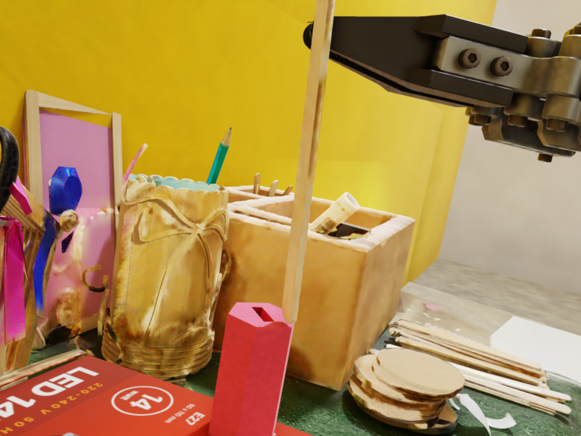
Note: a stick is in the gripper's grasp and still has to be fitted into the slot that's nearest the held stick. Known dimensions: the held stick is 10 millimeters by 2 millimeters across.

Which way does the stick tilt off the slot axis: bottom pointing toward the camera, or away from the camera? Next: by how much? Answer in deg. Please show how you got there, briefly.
If it were straight, the stick would be seen about 69° from end-on
It's seen about 65° from end-on
Its tail end leans 69 - 65 = 4° toward the camera, so its bottom points away from the camera
=> Away, 4 degrees

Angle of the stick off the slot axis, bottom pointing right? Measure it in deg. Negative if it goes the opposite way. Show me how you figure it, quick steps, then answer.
Bottom at (288, 320)
50 mm back along its center line: (308, 152)
If it were straight, that would be at (319, 152)
The difference has a component of 11.0 px left
At about 3.62 px/mm, that's 11.0 / 3.62 = 3.0 mm
Its tail end leans asin(3.0 / 50) = 3° that way, so its bottom points right
=> 3

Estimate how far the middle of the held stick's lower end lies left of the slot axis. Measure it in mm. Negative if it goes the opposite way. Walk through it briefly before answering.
Bottom at (288, 320), slot at (262, 314)
Gap along the axis ≈ 1.8 mm
Pushed straight in, it lands at (287, 325)
Its miss has a component of 26.2 px right
Scale that way ≈ 3.31 px/mm
Offset = 26.2 / 3.31 = 7.9 mm
=> -7.9

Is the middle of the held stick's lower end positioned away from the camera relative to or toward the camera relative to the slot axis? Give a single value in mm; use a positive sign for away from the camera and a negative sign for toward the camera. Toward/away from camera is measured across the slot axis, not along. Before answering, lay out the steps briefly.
Bottom at (288, 320), slot at (262, 314)
Gap along the axis ≈ 1.8 mm
Pushed straight in, it lands at (287, 325)
Its miss has a component of 7.1 px toward the camera
Scale that way ≈ 1.2 px/mm
Offset = 7.1 / 1.2 = 5.9 mm
=> -5.9

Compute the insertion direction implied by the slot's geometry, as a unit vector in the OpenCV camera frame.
[-0.17, 0.97, 0.17]

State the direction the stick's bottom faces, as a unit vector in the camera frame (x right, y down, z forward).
[-0.11, 0.96, 0.25]
